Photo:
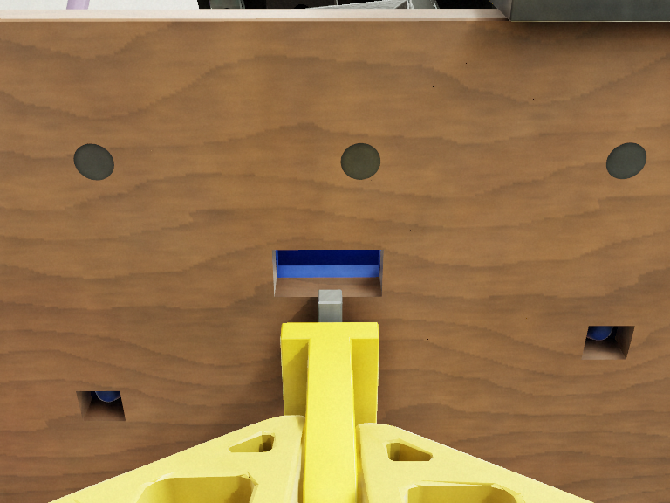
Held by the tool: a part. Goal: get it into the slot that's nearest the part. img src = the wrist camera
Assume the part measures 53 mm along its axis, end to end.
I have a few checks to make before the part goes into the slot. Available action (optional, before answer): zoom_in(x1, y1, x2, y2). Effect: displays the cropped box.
zoom_in(70, 103, 470, 503)
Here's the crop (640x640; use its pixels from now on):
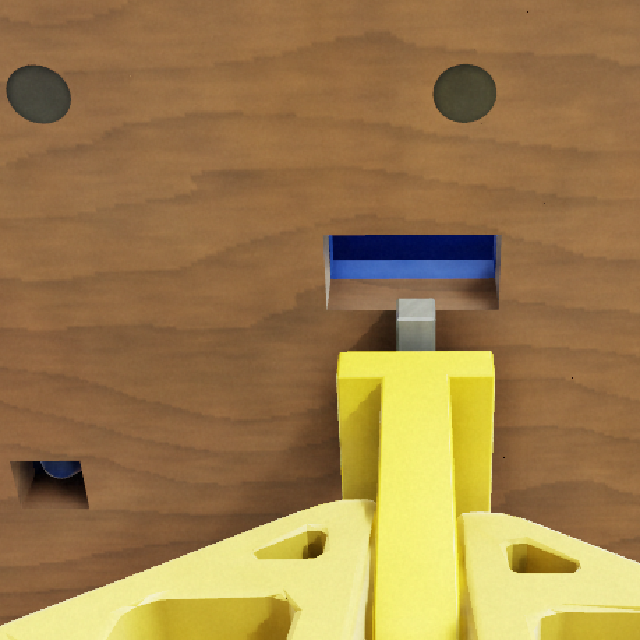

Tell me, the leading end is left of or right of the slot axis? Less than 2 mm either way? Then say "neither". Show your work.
Leading end at [416, 359], slot at [412, 272]
Gap along the axis ≈ 0.7 mm
Pushed straight in, it lands at [416, 355]
Its miss has a component of 3.8 px right
Scale that way ≈ 9.5 px/mm
Offset = 3.8 / 9.5 = 0.4 mm
Final answer: neither

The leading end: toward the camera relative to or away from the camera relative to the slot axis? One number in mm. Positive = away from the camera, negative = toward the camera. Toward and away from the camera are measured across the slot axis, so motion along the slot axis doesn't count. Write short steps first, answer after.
Leading end at [416, 359], slot at [412, 272]
Gap along the axis ≈ 0.7 mm
Pushed straight in, it lands at [416, 355]
Its miss has a component of 83.1 px away from the camera
Scale that way ≈ 7.83 px/mm
Offset = 83.1 / 7.83 = 10.6 mm
Final answer: 10.6

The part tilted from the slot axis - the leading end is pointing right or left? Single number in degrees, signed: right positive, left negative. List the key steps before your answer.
Leading end at [416, 359]
30 mm back along its center line: [416, 570]
If it were straight, that would be at [416, 573]
The difference has a component of 0.9 px right
At about 11.77 px/mm, that's 0.9 / 11.77 = 0.1 mm
Its back end leans asin(0.1 / 30) = 0° that way
Final answer: 0

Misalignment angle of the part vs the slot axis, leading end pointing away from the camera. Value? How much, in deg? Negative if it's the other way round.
1
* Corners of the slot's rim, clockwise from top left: [323, 236], [500, 235], [497, 308], [327, 308]
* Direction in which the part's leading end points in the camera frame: [-0.01, -0.50, 0.86]
